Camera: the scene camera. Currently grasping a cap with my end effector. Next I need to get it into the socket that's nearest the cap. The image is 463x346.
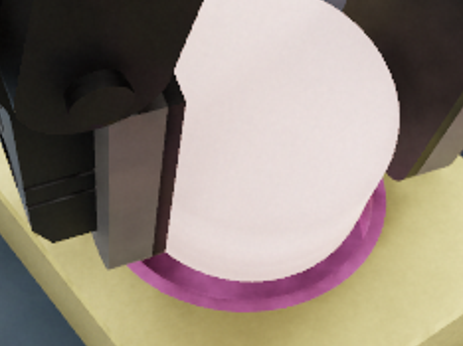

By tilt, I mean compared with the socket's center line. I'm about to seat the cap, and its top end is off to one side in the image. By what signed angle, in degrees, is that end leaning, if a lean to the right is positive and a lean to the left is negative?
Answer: 7°
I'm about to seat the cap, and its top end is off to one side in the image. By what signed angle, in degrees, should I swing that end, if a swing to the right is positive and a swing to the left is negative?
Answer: -7°
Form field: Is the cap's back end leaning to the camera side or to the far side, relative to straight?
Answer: The back end leans 14° to the camera side.
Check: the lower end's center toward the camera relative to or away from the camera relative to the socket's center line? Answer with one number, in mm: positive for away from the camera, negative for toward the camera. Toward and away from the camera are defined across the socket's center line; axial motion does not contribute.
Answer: 0
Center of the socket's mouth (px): x=242, y=190
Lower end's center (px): x=244, y=164
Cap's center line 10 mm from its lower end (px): x=256, y=126
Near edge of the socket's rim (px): x=238, y=299
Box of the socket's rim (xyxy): [111, 97, 372, 299]
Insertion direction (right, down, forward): [-0.06, 0.55, 0.83]
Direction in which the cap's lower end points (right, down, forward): [-0.17, 0.32, 0.93]
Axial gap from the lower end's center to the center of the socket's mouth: 5 mm
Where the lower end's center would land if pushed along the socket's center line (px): x=243, y=188
